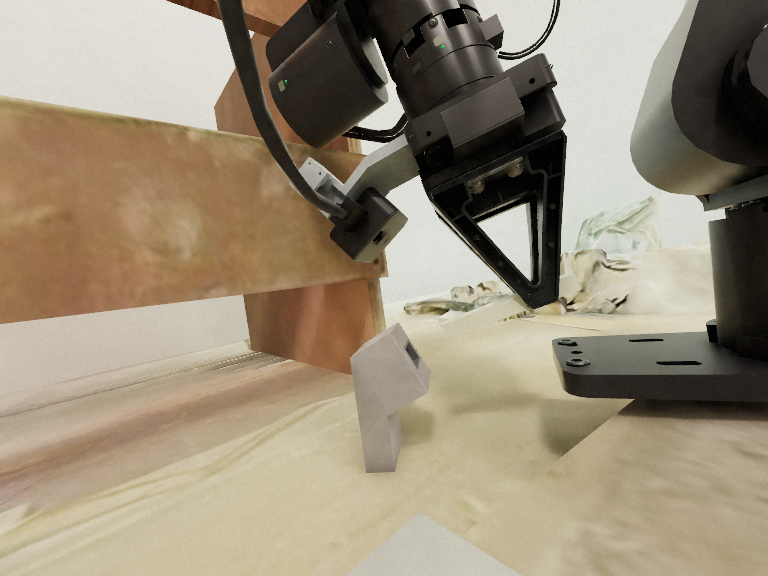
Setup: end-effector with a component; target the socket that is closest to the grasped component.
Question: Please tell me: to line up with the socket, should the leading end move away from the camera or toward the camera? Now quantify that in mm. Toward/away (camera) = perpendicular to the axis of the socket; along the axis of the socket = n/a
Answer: Hard to tell from this view: probably between 12 mm toward and 1 mm toward. I'd look again from closer, or from another side.

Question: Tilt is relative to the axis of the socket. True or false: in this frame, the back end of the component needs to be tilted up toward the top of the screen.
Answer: True

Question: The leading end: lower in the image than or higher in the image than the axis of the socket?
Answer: higher

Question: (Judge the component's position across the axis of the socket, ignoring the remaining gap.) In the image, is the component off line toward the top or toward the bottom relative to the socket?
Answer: Toward the top

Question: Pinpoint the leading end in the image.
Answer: [444, 330]

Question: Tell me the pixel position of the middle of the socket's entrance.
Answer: [412, 353]

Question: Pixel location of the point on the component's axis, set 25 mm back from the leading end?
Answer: [484, 315]

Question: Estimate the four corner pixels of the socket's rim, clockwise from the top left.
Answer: [408, 341], [419, 357], [416, 366], [405, 349]

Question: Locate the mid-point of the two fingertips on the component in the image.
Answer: [537, 300]

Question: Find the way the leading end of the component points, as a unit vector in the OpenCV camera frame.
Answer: [-0.89, 0.39, 0.25]

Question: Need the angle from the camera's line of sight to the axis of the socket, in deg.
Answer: 77.1

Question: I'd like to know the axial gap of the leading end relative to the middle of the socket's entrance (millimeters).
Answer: 23

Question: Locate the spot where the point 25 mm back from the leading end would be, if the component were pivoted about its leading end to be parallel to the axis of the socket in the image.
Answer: [481, 308]

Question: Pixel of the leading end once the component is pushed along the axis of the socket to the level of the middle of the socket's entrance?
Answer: [412, 350]

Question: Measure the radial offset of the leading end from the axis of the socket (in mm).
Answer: 4
